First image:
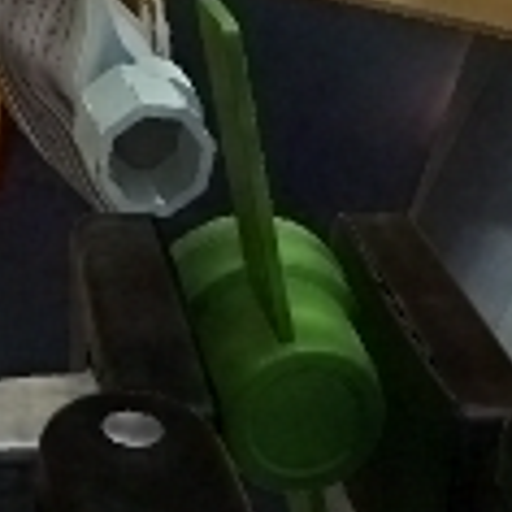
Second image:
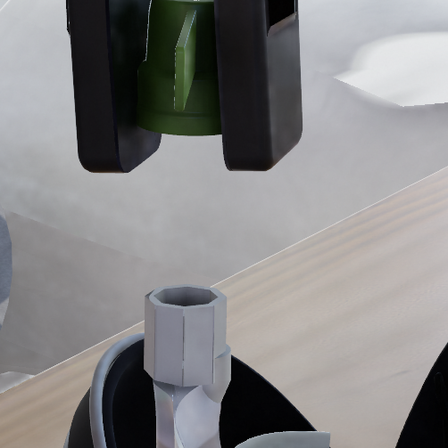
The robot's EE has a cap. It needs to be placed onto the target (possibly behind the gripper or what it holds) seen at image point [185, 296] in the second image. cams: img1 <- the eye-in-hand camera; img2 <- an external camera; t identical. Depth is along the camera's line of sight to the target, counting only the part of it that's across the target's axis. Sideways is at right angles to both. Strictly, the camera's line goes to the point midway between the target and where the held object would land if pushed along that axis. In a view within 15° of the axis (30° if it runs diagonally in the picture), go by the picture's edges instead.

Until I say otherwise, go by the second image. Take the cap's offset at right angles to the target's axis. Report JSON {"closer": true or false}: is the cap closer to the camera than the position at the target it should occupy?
{"closer": true}
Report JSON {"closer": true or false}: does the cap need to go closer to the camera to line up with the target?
{"closer": false}
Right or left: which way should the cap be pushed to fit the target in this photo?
It should be pushed to the left.
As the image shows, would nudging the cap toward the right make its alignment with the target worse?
Yes
